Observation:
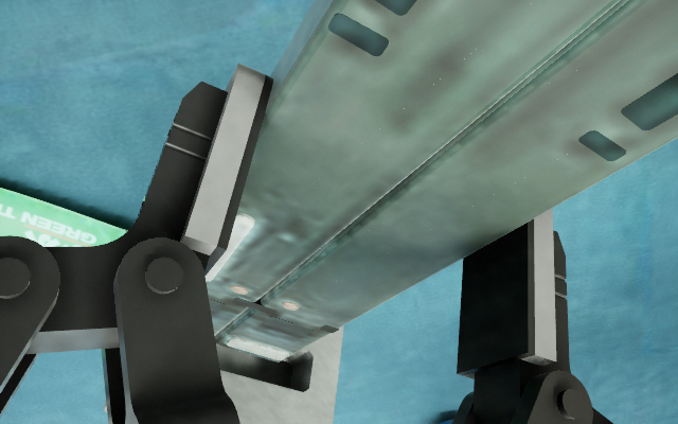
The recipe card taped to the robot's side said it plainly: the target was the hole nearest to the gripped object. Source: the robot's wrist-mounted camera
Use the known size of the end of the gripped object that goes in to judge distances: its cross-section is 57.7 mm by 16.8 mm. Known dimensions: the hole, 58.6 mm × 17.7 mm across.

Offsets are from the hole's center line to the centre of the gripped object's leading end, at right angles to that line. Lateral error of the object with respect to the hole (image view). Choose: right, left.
Left
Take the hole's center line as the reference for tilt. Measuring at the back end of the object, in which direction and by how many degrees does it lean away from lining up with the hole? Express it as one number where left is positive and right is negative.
+2.4°
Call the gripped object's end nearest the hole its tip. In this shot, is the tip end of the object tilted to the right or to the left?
It's tilted to the right.
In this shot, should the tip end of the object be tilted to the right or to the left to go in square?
It should be tilted to the left.
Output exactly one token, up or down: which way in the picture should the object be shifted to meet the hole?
down
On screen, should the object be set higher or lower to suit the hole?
lower
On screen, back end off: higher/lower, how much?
Lower, 2.9°
